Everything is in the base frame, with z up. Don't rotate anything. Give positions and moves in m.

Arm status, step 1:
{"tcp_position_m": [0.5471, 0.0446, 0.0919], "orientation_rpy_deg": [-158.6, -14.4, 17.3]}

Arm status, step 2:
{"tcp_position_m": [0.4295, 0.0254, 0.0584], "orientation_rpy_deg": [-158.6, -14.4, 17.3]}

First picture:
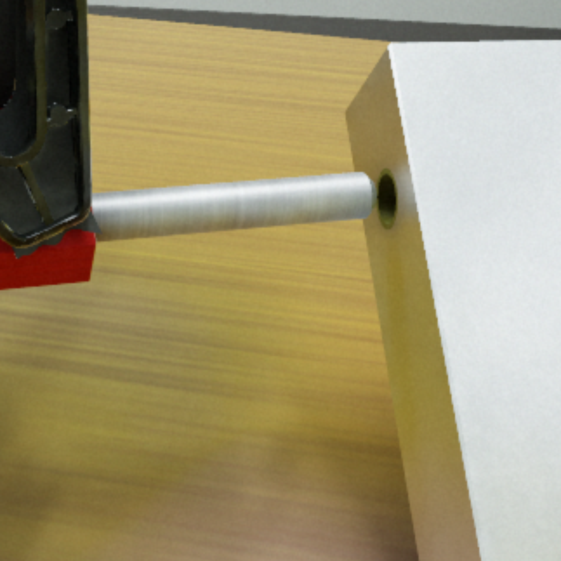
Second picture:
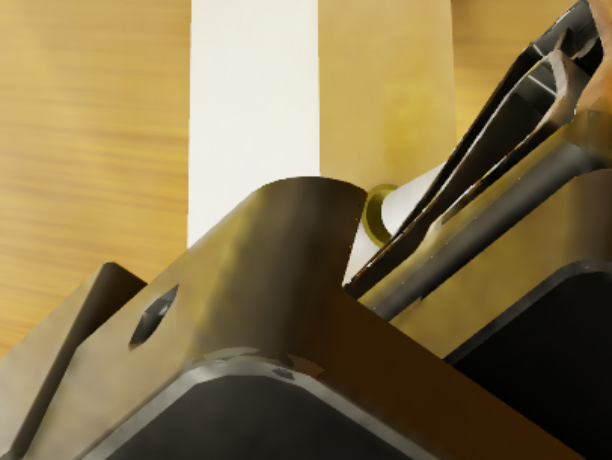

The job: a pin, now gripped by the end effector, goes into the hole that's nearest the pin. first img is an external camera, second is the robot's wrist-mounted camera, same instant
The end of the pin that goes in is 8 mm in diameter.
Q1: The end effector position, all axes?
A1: [0.4295, 0.0254, 0.0584]
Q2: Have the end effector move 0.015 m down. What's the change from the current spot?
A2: [0.0000, 0.0000, -0.0150]
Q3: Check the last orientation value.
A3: [-158.6, -14.4, 17.3]
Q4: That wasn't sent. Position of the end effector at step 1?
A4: [0.5471, 0.0446, 0.0919]
